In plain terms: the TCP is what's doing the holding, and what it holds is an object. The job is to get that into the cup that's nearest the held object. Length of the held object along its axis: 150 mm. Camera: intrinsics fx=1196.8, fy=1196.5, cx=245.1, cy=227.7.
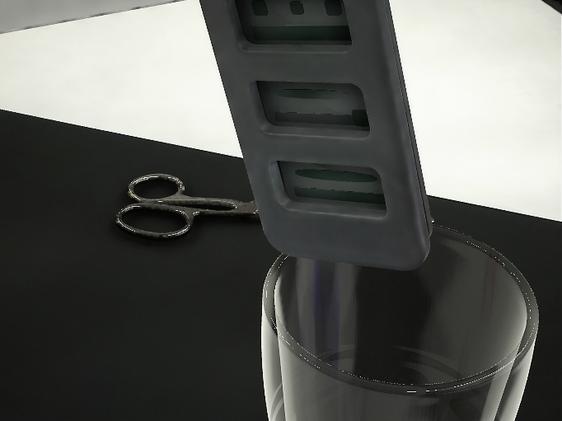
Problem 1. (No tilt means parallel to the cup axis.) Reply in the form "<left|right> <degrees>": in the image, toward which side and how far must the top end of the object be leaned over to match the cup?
right 14
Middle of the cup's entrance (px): (400, 297)
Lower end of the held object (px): (349, 260)
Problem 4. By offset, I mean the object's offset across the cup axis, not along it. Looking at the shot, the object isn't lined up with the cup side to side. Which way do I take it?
Right
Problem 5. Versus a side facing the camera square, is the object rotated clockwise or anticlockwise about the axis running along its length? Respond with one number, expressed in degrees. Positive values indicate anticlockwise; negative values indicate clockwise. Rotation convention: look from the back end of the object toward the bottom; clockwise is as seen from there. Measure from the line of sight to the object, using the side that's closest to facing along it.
-34
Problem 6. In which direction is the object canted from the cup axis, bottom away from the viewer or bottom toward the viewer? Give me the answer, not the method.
Toward
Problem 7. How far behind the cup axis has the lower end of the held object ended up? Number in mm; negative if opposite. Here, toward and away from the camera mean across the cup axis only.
-3.6
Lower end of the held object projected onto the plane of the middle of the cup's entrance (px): (346, 301)
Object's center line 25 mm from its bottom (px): (330, 183)
